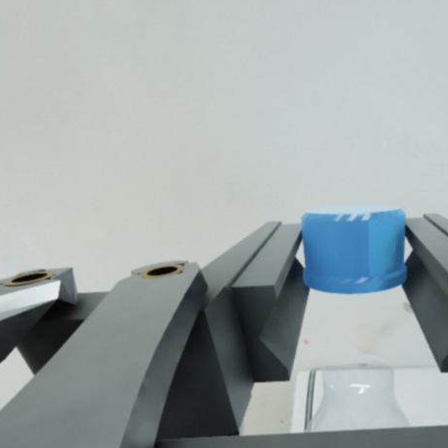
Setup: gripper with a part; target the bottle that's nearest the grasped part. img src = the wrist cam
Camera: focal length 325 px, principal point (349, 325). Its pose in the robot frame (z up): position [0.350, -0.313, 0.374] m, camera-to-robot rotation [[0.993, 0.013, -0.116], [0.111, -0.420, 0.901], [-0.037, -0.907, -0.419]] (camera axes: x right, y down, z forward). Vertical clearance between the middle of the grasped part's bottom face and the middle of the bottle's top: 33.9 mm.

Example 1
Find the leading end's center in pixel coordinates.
(354, 277)
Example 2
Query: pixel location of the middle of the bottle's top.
(357, 371)
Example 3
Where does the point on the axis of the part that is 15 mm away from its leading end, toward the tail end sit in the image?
(353, 229)
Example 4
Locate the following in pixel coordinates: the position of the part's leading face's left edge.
(304, 279)
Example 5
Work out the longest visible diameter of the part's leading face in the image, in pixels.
103
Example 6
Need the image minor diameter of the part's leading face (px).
29
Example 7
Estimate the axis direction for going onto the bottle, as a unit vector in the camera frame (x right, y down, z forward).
[0.04, 0.91, 0.42]
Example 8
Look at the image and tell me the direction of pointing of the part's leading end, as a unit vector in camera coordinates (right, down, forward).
[0.04, 0.91, 0.41]
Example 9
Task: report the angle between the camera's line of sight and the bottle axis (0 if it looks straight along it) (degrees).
57
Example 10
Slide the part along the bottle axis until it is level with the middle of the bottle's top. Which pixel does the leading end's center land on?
(357, 367)
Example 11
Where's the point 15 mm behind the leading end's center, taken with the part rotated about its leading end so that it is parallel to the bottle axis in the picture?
(353, 229)
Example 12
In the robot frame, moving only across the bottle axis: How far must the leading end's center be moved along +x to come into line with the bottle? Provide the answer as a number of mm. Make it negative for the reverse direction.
0.2
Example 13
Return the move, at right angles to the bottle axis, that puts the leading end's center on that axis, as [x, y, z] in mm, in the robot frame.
[0.2, -2.4, 0.0]
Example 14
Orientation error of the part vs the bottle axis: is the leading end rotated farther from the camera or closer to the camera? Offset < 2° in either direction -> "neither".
neither
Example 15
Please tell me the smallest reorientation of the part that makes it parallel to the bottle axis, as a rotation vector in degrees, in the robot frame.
[0, 0, 0]
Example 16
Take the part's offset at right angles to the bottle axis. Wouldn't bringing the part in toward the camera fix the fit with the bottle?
Yes
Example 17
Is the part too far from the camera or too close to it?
Too far from the camera, by 2.4 mm.
